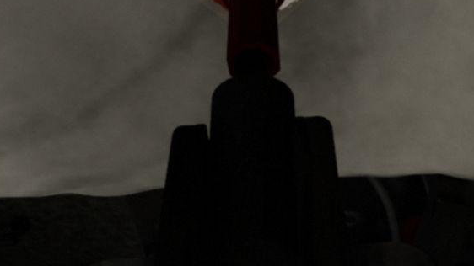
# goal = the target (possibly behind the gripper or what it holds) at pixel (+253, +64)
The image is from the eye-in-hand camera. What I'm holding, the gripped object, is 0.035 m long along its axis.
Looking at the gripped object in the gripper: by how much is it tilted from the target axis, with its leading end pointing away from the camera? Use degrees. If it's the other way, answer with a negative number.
-8.8
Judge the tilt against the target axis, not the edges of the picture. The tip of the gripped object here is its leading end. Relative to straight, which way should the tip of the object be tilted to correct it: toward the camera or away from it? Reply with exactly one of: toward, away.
away
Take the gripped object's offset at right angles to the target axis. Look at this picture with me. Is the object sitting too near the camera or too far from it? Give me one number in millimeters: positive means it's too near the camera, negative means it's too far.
+4 mm
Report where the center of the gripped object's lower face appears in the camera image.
x=252, y=100
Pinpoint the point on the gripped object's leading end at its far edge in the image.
x=252, y=124
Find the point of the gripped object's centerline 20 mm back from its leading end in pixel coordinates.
x=253, y=185
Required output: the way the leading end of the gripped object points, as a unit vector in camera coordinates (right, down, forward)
[0.00, -0.80, 0.60]
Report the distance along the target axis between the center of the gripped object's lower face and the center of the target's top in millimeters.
16 mm
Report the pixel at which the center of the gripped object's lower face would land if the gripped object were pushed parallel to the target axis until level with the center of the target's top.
x=252, y=51
